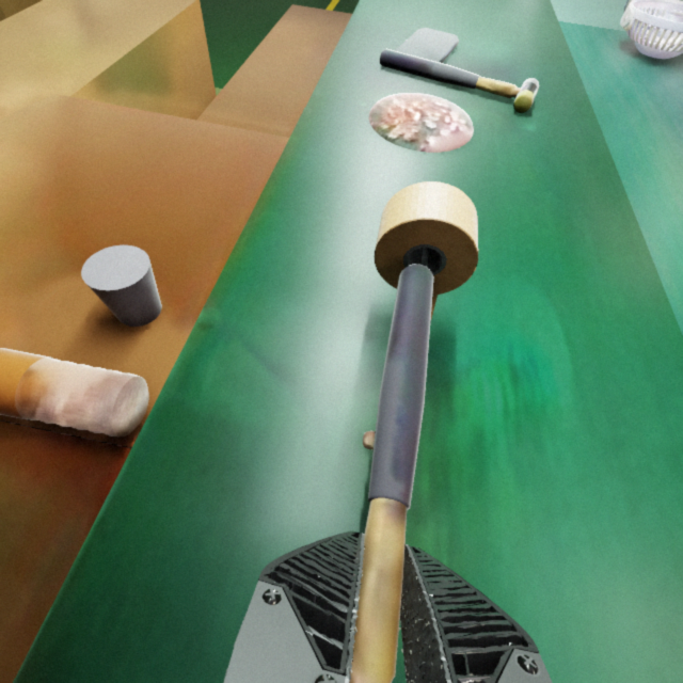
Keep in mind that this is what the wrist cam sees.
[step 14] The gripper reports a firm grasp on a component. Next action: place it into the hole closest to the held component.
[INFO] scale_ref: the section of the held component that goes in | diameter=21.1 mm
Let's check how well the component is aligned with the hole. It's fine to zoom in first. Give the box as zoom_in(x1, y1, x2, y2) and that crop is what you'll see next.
zoom_in(340, 190, 530, 380)
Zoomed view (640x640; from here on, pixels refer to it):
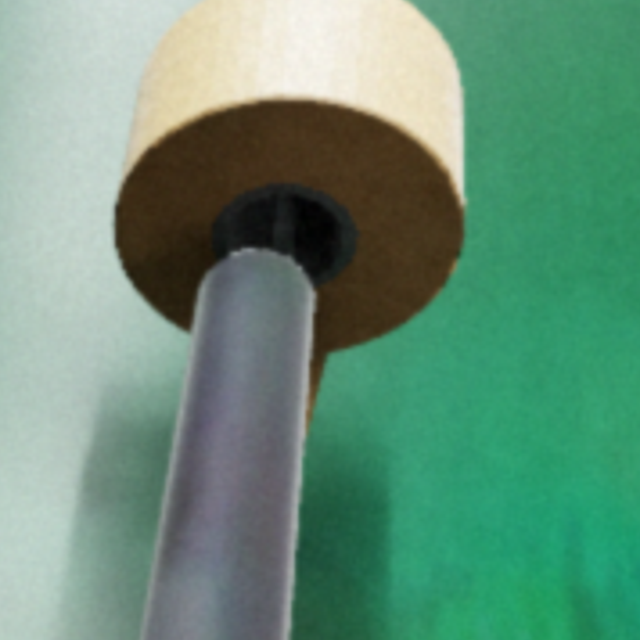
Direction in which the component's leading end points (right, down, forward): [0.20, -0.72, 0.66]
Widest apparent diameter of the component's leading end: 102 px
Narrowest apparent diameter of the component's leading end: 80 px
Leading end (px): x=257, y=286
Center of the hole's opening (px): x=283, y=240
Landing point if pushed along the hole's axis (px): x=260, y=252
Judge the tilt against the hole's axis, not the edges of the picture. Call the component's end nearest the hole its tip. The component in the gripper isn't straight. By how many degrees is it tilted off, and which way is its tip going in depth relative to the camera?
7°, tip away from the camera
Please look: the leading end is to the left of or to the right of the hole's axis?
Left
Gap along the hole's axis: 9.3 mm
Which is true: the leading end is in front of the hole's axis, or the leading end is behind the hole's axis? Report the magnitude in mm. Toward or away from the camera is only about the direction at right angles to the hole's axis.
3.3 mm behind
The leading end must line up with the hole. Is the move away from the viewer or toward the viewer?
Toward
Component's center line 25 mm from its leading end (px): x=246, y=373
